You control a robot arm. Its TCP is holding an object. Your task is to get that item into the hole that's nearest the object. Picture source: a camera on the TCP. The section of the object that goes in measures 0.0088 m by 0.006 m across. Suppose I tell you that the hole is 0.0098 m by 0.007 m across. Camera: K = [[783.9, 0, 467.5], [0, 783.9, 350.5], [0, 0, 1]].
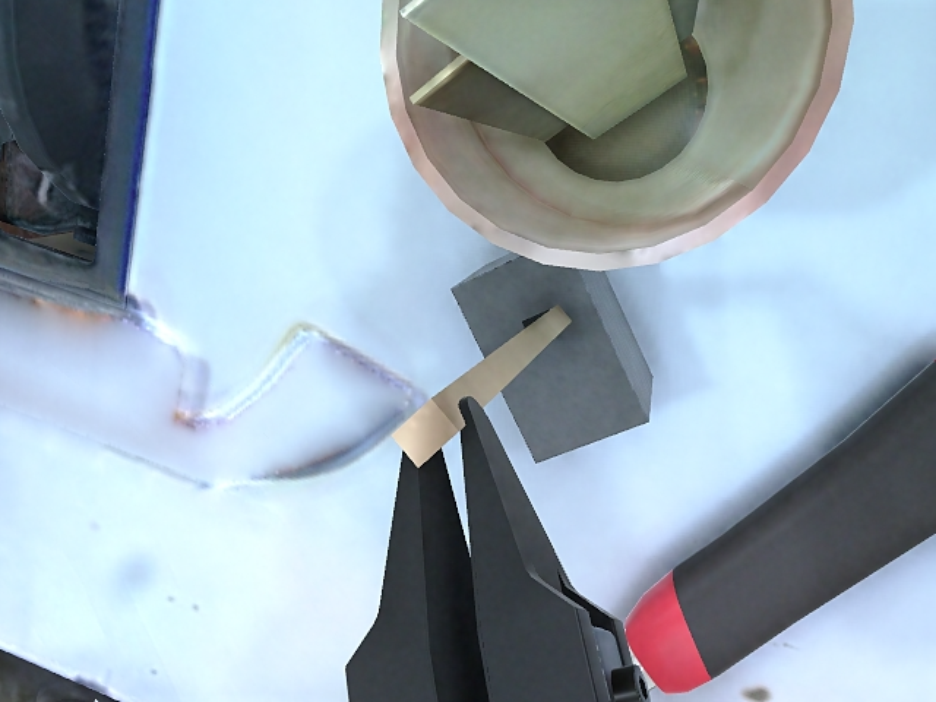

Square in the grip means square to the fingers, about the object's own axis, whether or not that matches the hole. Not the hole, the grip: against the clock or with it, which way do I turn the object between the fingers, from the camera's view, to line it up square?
with

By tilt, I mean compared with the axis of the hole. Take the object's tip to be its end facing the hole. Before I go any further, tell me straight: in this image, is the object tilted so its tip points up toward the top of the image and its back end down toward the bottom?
No

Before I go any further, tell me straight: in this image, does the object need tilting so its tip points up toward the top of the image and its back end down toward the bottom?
Yes

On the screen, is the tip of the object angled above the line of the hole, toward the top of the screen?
No

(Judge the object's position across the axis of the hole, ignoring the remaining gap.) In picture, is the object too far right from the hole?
Yes

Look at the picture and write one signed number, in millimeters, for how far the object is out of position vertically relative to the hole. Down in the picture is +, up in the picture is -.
-2 mm

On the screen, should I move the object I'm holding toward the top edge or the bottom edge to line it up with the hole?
bottom

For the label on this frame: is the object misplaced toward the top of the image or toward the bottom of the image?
Top

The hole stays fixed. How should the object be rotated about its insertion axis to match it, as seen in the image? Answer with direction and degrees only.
clockwise 19 degrees
